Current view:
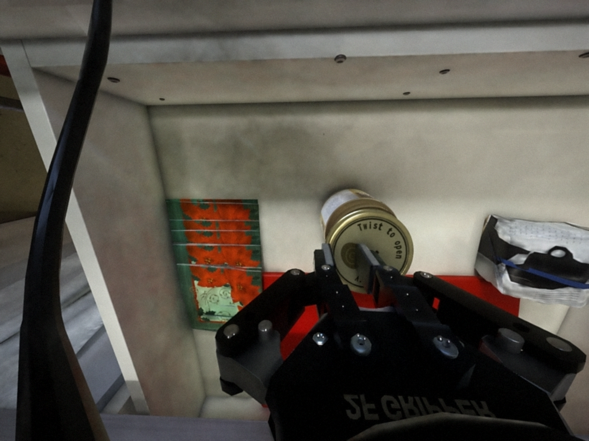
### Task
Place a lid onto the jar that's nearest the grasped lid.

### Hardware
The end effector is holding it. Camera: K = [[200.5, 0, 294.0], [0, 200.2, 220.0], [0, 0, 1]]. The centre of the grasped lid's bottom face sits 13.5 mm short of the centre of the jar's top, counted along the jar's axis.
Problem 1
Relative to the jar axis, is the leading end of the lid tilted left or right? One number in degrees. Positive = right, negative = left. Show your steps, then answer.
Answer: Leading end at [366, 250]
10 mm back along its center line: [370, 254]
If it were straight, that would be at [370, 256]
The difference has a component of 0.1 px right
At about 1.25 px/mm, that's 0.1 / 1.25 = 0.1 mm
Its tail end leans asin(0.1 / 10) = 1° that way, so its leading end points left
Answer: -1

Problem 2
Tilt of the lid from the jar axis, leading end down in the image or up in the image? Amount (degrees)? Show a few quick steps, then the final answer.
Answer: Leading end at [366, 250]
10 mm back along its center line: [370, 254]
If it were straight, that would be at [370, 256]
The difference has a component of 1.5 px up in the image
At about 1.11 px/mm, that's 1.5 / 1.11 = 1.4 mm
Its tail end leans asin(1.4 / 10) = 8° that way, so its leading end points down in the image
Answer: 8° down

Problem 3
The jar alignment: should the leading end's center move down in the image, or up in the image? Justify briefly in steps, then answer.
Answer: Leading end at [366, 250], jar at [366, 241]
Gap along the axis ≈ 13.5 mm
Pushed straight on, it lands at [362, 244]
Its miss has a component of 3.0 px down in the image
Scale that way ≈ 1.0 px/mm
Offset = 3.0 / 1.0 = 3.0 mm
Answer: up

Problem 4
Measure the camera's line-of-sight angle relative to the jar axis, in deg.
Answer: 29

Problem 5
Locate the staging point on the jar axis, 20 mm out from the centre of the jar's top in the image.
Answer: [374, 251]
